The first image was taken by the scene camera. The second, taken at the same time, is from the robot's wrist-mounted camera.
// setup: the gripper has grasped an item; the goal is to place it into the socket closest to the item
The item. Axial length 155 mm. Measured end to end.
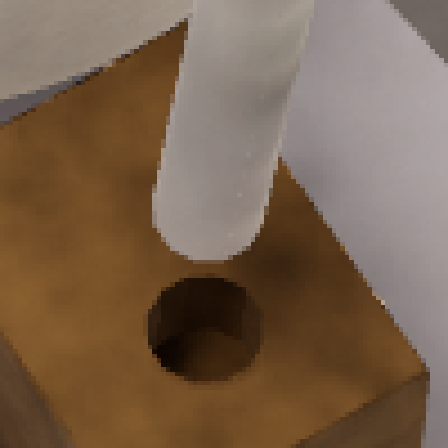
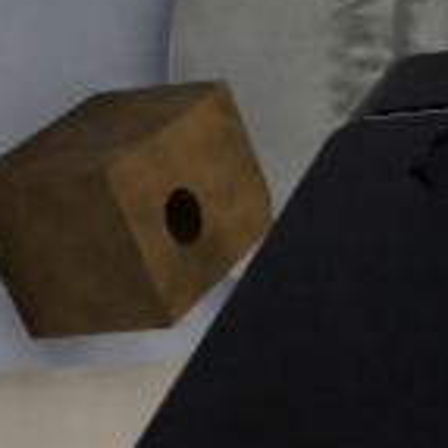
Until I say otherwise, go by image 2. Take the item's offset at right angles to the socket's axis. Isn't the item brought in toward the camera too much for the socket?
No
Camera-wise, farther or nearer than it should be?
Farther
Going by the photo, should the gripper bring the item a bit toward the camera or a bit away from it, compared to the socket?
A bit toward the camera, 2.7 mm.
